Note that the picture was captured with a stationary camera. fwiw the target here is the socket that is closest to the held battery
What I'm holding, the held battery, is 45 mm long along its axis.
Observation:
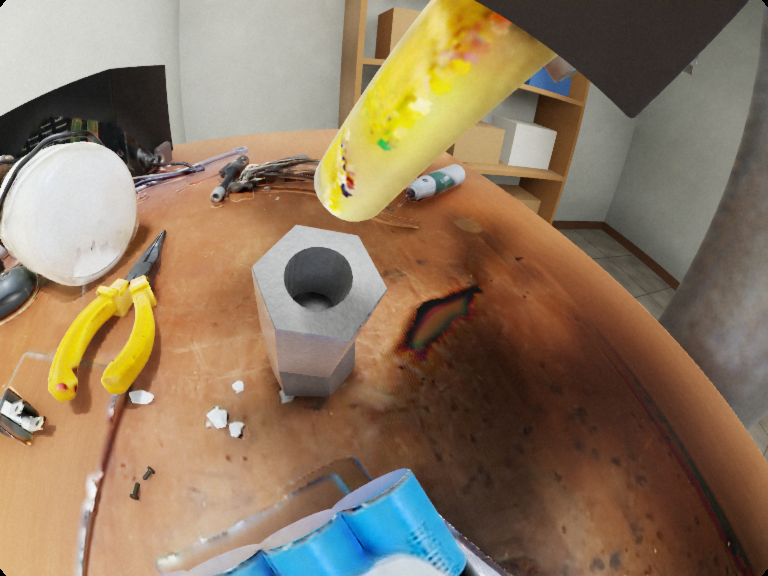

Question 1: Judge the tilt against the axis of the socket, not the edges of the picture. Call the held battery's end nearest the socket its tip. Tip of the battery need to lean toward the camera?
Yes

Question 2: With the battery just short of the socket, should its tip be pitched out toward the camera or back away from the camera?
Out toward the camera

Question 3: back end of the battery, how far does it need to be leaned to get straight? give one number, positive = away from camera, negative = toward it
+7°

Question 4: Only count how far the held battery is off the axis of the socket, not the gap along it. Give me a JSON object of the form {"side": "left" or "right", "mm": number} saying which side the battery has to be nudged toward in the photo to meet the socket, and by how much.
{"side": "left", "mm": 1.6}

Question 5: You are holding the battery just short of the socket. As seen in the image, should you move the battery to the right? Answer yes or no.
No

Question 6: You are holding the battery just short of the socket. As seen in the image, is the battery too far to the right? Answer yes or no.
Yes

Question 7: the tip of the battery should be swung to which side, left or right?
right
